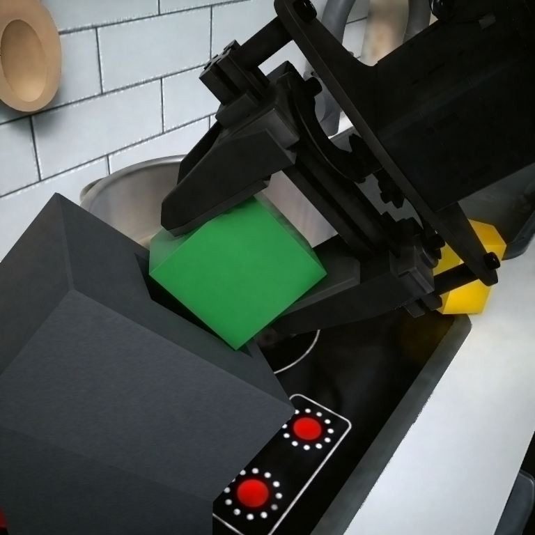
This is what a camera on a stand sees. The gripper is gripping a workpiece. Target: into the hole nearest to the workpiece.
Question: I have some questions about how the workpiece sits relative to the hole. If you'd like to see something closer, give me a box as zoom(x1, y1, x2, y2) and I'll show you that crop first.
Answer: zoom(70, 120, 350, 400)
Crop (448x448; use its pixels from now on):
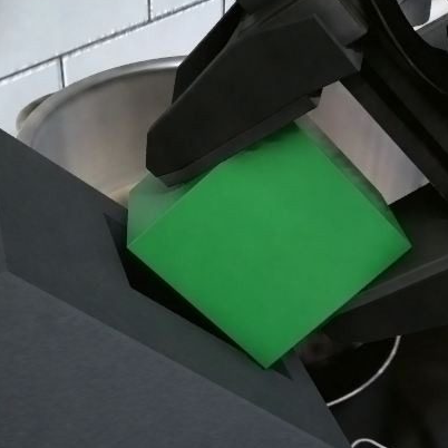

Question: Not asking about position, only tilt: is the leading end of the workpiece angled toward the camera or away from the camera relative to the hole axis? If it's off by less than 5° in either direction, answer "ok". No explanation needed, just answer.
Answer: ok

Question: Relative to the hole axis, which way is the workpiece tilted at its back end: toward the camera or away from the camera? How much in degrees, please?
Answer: 2° toward

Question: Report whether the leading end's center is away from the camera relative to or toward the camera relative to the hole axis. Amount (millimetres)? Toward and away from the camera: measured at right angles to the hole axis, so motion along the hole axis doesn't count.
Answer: 4.5 mm toward
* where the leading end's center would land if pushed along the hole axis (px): (184,292)
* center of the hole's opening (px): (197,296)
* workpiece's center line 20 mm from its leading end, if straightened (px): (260,202)

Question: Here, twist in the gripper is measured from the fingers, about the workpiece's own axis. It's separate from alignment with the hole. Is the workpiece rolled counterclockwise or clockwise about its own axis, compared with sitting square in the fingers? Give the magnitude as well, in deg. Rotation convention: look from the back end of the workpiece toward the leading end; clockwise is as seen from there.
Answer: 2° clockwise
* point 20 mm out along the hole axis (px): (261,222)
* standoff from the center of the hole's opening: 3.7 mm

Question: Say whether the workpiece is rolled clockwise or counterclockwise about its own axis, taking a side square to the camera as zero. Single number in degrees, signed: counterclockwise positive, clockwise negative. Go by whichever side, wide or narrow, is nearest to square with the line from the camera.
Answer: +22
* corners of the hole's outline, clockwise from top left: (102,211), (250,303), (294,381), (130,287)

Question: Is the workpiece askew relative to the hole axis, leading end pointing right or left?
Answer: left

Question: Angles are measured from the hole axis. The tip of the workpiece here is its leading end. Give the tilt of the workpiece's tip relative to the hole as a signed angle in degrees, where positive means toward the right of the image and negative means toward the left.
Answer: -8°
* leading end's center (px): (196,278)

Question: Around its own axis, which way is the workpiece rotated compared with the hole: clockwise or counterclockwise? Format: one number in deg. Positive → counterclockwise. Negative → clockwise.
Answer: -10

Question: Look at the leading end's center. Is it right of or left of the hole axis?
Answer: left

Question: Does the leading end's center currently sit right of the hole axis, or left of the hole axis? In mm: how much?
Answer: 2.6 mm left
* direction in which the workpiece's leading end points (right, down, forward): [-0.75, 0.64, 0.17]
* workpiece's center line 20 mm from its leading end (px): (270,213)
